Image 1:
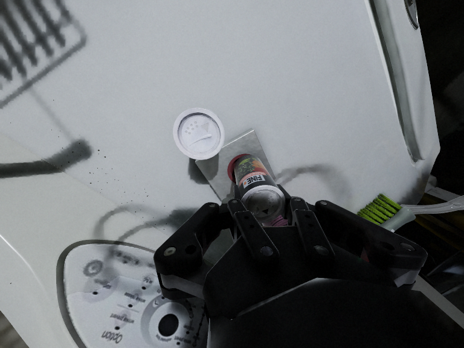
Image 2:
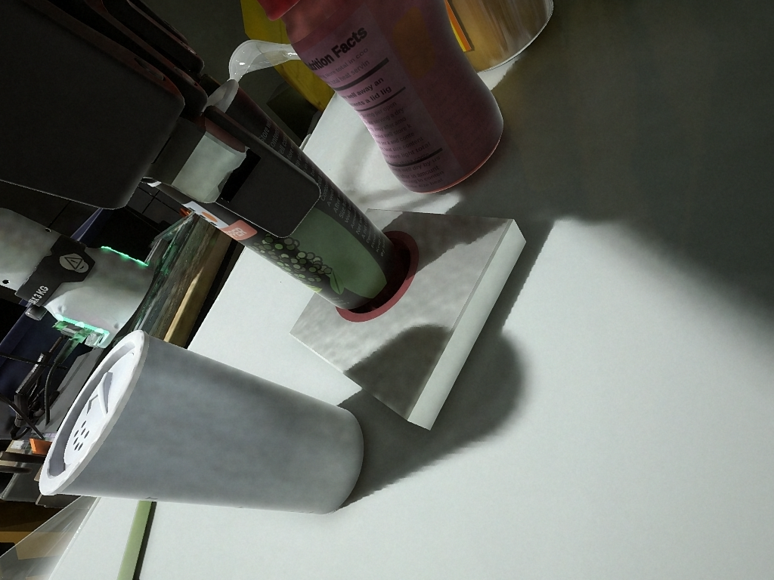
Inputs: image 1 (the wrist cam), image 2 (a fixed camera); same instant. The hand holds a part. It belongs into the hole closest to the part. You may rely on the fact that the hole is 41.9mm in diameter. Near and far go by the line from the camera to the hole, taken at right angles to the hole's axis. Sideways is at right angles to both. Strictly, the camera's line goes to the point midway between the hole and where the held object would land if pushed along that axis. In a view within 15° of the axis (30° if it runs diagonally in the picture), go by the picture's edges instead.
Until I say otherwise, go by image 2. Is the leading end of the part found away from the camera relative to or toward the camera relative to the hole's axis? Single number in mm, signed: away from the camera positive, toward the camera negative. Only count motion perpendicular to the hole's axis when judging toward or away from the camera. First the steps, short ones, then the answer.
Image 2: leading end at (360, 271), hole at (373, 274)
Image 1: leading end at (248, 168), hole at (244, 170)
Let g be the gap along the axis, d the offset away from image 2's camera, and s the offset downward in image 2
s ≈ 2.9 mm
In image 2 it looks 5.5 mm out along the axis: 0.79 g + 0.61 d - 0.01 s = 5.5
In image 1 it looks 6.1 mm across the axis (right is positive): 0.99 d + 0.14 s = 6.1
Solving: g = 2.6 mm, d = 5.8 mm
Final answer: 5.8
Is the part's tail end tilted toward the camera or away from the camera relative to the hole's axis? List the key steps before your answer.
Leading end at (360, 271)
30 mm back along its center line: (317, 235)
If it were straight, that would be at (316, 235)
The difference has a component of 1.0 px toward the camera
At about 1.07 px/mm, that's 1.0 / 1.07 = 0.9 mm
Its tail end leans asin(0.9 / 30) = 2° that way, so its leading end points away from the camera
Final answer: toward
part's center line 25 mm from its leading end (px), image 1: (251, 175)
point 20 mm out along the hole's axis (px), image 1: (246, 176)
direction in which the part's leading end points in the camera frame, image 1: [-0.06, -0.43, 0.90]
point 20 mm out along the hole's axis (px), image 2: (345, 250)
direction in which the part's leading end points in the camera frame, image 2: [0.56, 0.47, 0.68]
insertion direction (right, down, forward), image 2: [0.58, 0.48, 0.65]
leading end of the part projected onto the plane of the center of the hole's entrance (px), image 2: (364, 274)
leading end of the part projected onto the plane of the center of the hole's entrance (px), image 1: (247, 167)
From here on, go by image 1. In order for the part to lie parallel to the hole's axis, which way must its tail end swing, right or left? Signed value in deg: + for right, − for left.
2
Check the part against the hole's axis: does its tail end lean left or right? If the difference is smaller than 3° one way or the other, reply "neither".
neither
